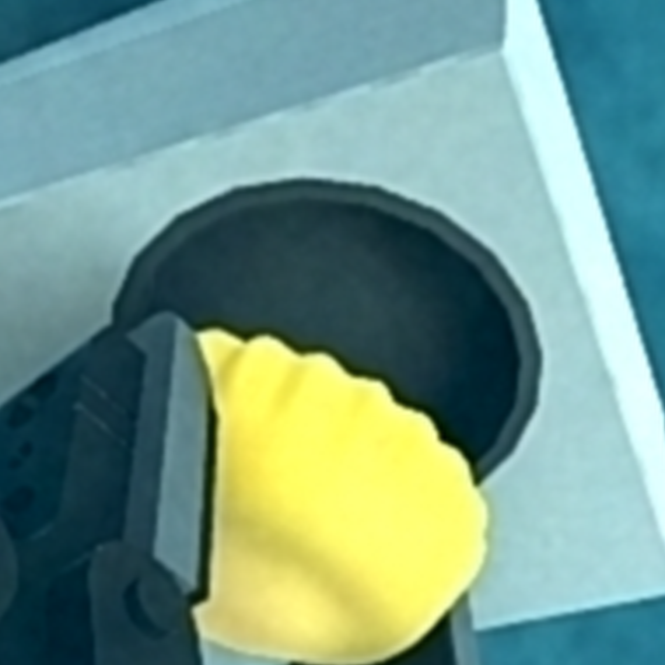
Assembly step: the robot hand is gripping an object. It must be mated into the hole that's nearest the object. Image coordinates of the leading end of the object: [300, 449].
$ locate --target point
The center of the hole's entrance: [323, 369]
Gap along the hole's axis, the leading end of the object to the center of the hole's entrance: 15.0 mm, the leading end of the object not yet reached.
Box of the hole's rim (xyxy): [130, 200, 517, 512]
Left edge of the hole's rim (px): [129, 334]
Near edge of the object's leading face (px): [302, 337]
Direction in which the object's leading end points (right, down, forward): [0.35, -0.80, 0.49]
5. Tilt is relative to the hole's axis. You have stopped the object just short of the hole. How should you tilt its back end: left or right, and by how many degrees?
Right, 13°
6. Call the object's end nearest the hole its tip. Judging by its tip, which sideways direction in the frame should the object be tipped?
Left
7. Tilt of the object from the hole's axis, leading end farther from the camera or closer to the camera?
Closer
